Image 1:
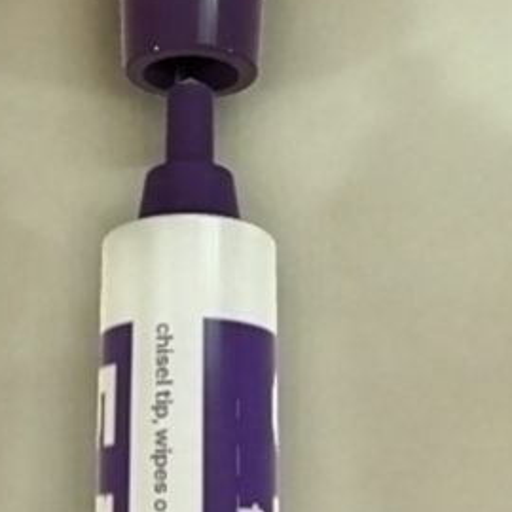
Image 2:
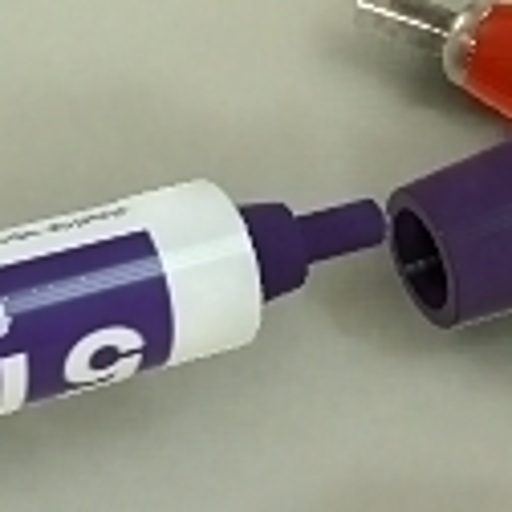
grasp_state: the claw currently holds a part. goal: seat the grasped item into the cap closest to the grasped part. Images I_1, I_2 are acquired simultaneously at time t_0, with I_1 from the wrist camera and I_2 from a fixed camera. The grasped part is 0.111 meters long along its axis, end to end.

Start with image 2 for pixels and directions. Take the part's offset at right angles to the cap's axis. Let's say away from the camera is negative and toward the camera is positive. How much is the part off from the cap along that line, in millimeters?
+6 mm
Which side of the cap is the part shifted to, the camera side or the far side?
The camera side, 6 mm.
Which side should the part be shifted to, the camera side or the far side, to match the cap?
The far side, 6 mm.
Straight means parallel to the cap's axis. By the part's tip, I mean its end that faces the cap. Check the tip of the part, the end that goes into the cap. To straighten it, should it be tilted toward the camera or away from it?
Toward the camera
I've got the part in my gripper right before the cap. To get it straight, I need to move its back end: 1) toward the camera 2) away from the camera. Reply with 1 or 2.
2
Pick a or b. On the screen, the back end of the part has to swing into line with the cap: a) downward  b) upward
a
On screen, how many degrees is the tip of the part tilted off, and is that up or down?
3.9°, down
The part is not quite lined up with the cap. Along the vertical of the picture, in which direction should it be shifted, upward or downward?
Downward
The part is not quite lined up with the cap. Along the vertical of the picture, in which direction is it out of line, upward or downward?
Upward
